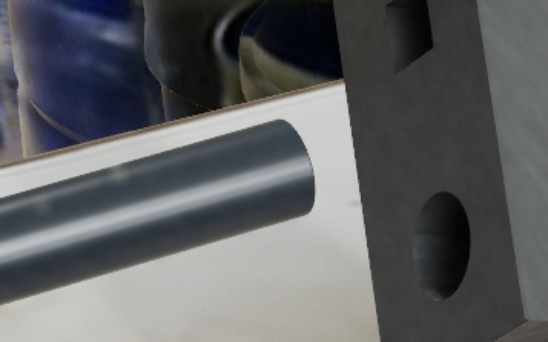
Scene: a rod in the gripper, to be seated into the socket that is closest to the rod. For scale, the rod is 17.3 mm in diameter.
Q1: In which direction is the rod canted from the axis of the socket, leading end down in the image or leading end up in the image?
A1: Up
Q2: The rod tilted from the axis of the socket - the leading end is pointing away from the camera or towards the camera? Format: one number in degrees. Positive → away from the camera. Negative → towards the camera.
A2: -5
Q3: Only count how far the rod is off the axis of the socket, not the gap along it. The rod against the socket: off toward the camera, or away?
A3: away
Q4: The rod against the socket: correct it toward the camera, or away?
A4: toward the camera
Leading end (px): [292, 167]
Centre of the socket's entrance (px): [441, 246]
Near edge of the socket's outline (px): [470, 248]
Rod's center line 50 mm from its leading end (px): [28, 243]
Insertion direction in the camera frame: [0.87, 0.04, 0.49]
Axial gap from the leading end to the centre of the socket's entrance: 30 mm
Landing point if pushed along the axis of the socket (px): [441, 177]
